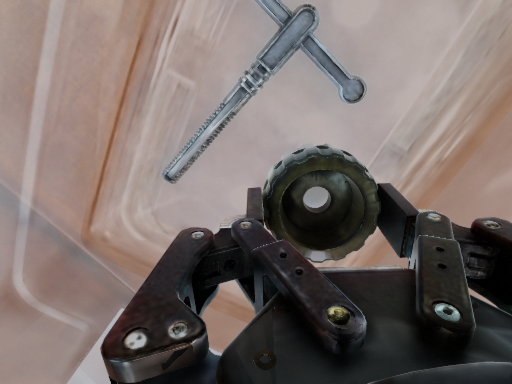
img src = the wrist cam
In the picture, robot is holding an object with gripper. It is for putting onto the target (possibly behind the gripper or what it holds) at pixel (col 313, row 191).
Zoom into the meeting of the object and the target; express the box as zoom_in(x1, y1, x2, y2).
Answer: zoom_in(210, 110, 390, 290)
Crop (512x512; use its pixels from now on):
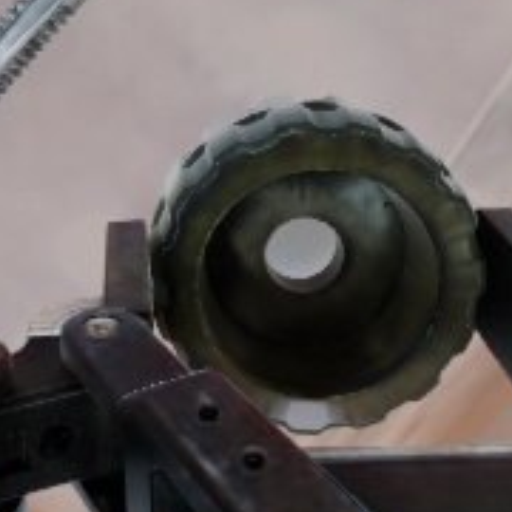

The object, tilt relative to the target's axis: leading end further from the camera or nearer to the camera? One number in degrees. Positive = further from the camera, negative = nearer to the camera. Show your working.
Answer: Leading end at (298, 242)
20 mm back along its center line: (310, 271)
If it were straight, that would be at (311, 284)
The difference has a component of 12.5 px nearer to the camera
At about 4.91 px/mm, that's 12.5 / 4.91 = 2.5 mm
Its tail end leans asin(2.5 / 20) = 7° that way, so its leading end points further from the camera
So: 7

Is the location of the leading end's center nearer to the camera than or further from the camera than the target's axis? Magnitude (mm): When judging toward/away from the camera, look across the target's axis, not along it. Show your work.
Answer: Leading end at (298, 242), target at (293, 230)
Gap along the axis ≈ 6.6 mm
Pushed straight on, it lands at (294, 229)
Its miss has a component of 0.5 px nearer to the camera
Scale that way ≈ 4.35 px/mm
Offset = 0.5 / 4.35 = 0.1 mm
So: 0.1 mm nearer

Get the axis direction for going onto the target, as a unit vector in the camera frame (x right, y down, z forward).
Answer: [0.05, -0.38, 0.92]

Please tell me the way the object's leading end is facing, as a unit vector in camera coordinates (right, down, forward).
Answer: [0.07, -0.26, 0.96]

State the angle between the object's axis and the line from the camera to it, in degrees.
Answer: 17

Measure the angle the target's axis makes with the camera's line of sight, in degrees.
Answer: 23
